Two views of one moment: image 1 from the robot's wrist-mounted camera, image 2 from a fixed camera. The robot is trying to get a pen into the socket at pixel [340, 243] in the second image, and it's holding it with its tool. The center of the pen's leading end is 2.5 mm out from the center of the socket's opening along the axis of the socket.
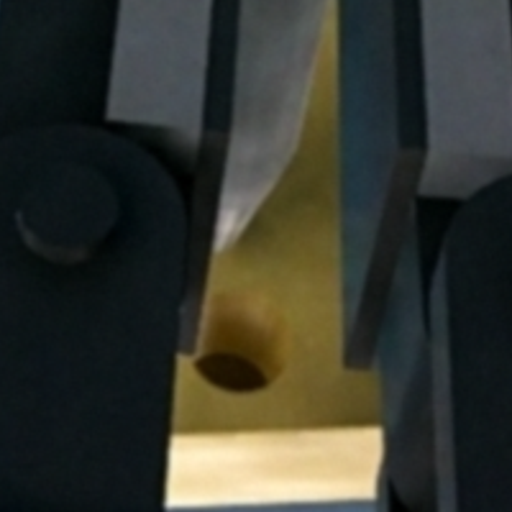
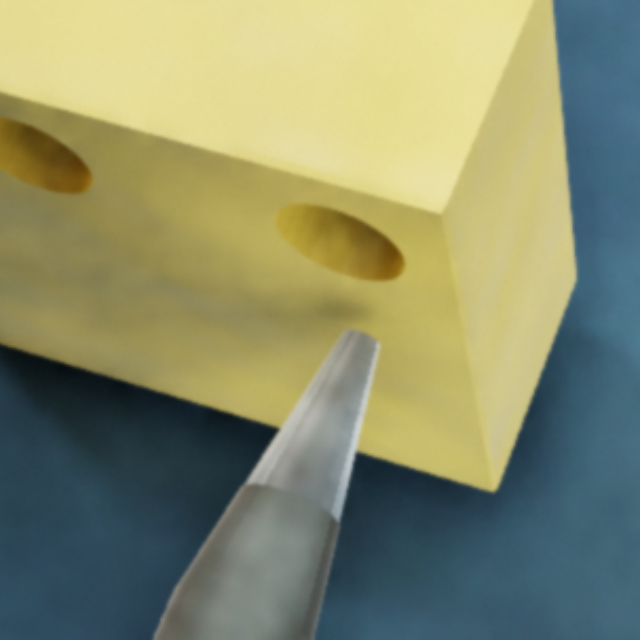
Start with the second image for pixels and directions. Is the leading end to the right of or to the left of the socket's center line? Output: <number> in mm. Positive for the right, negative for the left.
4.0

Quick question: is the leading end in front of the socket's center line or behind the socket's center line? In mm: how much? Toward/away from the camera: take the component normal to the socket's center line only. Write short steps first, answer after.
The second image: leading end at (361, 339), socket at (340, 243)
The first image: leading end at (218, 237), socket at (239, 340)
Let g be the gap along the axis, d the offset away from the second image's camera, and s the offset to the right in the second image
s ≈ 4.0 mm
In the second image it looks 5.5 mm out along the axis: 0.91 g + 0.41 d - 0.01 s = 5.5
In the first image it looks 8.3 mm out along the axis: 0.36 g + 0.93 d - 0.01 s = 8.3
Solving: g = 2.5 mm, d = 8.0 mm
So: 8.0 mm behind

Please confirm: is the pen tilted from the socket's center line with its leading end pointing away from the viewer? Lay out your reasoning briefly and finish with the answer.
If it were straight, the pen would be seen about 68° from end-on
It's seen about 70° from end-on
Its rear end leans 70 - 68 = 2° away from the viewer, so its leading end points toward the viewer
So: No

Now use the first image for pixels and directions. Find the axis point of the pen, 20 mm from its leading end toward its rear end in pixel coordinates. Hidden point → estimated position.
(239, 134)

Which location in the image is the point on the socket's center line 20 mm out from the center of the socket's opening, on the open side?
(262, 253)

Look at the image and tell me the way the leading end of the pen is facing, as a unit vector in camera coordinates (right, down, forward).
[-0.07, 0.59, 0.80]

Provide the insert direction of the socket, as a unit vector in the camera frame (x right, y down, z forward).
[-0.07, 0.56, 0.82]

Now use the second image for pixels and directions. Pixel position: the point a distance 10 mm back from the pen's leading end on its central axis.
(307, 467)

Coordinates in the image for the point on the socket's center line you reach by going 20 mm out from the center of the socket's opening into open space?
(219, 510)

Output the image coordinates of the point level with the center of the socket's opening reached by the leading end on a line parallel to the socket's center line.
(374, 308)

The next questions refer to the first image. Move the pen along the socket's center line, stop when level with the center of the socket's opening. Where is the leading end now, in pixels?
(216, 248)

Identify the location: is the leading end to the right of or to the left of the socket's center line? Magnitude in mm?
3.9 mm left
